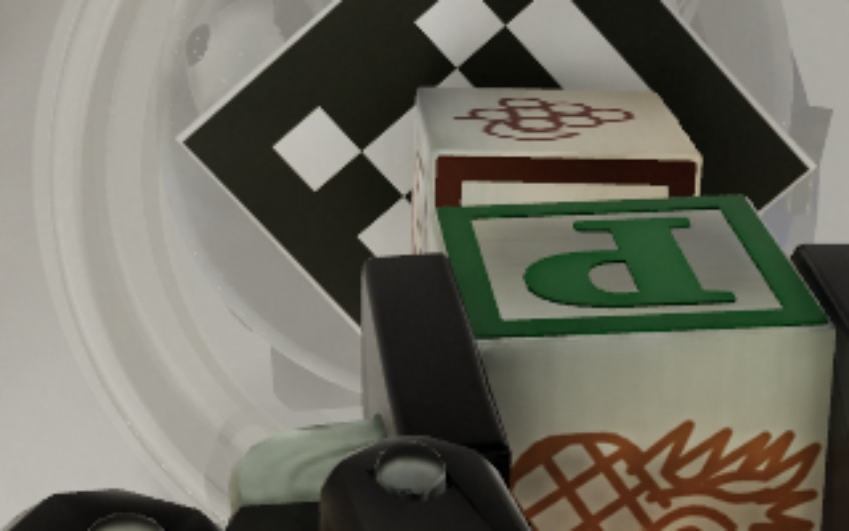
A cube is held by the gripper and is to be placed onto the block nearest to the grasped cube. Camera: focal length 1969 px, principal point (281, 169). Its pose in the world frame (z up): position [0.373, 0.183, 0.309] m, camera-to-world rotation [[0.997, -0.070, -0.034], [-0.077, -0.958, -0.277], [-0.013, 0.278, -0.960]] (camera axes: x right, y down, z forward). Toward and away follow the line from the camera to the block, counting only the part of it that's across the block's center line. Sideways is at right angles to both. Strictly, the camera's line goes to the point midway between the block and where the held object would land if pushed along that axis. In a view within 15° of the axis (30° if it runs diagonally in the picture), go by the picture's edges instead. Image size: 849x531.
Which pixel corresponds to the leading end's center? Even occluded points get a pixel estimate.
(585, 344)
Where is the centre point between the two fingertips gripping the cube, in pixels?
(613, 350)
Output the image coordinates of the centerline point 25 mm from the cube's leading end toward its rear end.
(636, 473)
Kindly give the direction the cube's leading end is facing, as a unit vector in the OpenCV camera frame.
[-0.02, -0.34, 0.94]
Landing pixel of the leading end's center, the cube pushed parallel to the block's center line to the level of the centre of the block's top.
(547, 240)
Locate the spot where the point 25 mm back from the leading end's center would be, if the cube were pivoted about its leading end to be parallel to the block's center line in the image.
(627, 455)
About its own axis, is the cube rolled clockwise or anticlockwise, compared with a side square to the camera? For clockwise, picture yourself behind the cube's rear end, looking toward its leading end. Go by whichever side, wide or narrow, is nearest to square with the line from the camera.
clockwise
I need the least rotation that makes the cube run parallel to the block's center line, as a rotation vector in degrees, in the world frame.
[-4, -2, 0]
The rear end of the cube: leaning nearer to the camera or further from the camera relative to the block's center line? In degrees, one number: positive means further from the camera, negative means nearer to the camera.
4.2
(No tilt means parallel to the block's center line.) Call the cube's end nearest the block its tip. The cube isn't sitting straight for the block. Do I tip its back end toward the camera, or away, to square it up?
Toward
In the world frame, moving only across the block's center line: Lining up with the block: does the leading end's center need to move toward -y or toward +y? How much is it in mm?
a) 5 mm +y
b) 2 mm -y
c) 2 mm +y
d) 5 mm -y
d
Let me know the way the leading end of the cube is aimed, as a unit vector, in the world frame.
[-0.03, 0.07, -1.00]
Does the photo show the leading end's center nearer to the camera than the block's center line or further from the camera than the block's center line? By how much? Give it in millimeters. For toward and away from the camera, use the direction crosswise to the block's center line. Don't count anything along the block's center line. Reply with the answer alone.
nearer, 5 mm
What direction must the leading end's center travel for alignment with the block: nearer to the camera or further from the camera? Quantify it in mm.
further, 5 mm
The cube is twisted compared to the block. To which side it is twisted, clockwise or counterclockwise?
Counterclockwise
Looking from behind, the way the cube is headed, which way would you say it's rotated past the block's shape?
Counterclockwise.
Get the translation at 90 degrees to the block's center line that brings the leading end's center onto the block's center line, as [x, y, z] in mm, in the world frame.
[1.1, -4.9, 0.0]
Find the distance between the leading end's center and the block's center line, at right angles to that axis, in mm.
5 mm
